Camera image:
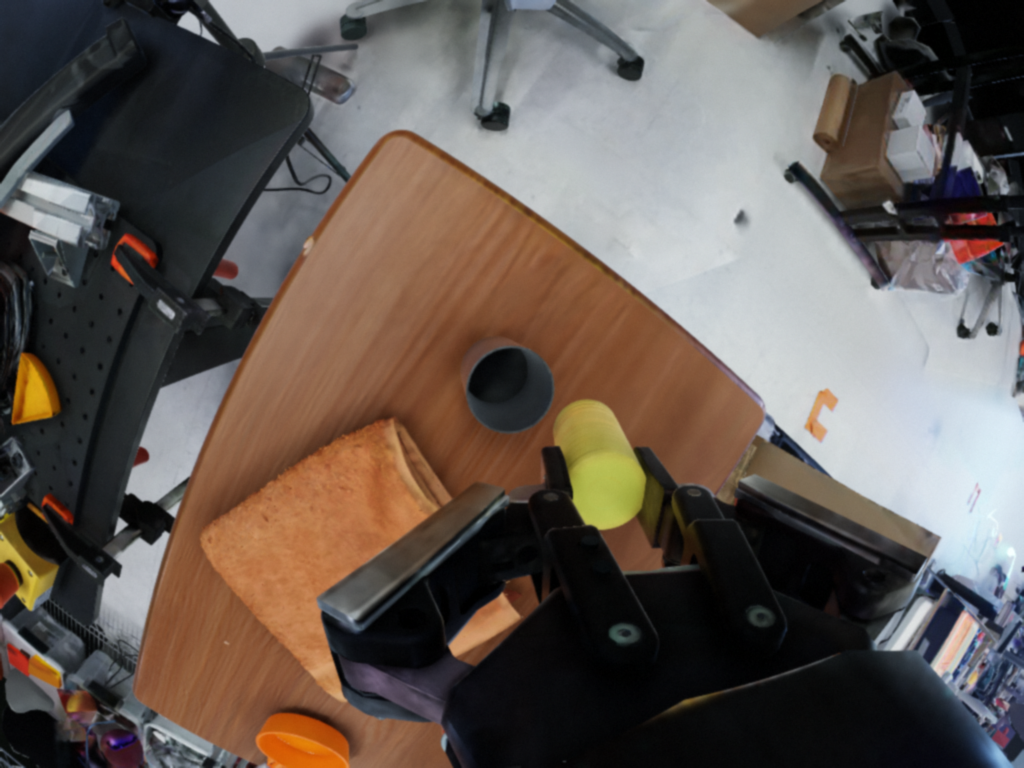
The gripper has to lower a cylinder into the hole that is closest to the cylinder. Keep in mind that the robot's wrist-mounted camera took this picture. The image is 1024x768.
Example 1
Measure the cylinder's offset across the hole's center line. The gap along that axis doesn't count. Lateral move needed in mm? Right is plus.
-30.1 mm

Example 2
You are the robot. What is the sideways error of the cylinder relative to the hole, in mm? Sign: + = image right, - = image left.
+30.1 mm

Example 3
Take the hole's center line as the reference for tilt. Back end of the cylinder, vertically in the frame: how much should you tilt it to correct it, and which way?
4.6°, up

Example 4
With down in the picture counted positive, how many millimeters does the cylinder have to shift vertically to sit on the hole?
-14.2 mm

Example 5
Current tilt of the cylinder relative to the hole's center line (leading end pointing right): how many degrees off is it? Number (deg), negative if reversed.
11.3
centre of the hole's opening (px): (510, 390)
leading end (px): (585, 430)
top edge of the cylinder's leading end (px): (587, 399)
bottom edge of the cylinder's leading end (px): (583, 459)
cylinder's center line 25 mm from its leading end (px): (592, 452)
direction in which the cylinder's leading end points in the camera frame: [0.04, -0.26, 0.96]
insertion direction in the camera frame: [-0.16, -0.18, 0.97]

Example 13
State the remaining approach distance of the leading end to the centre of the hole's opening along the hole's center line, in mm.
Can't tell exactly when looking along the axis: roughly 19 to 43 mm. A look from the side would settle it.
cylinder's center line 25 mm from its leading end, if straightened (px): (604, 447)
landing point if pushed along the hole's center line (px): (569, 415)
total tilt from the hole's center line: 12.2 degrees
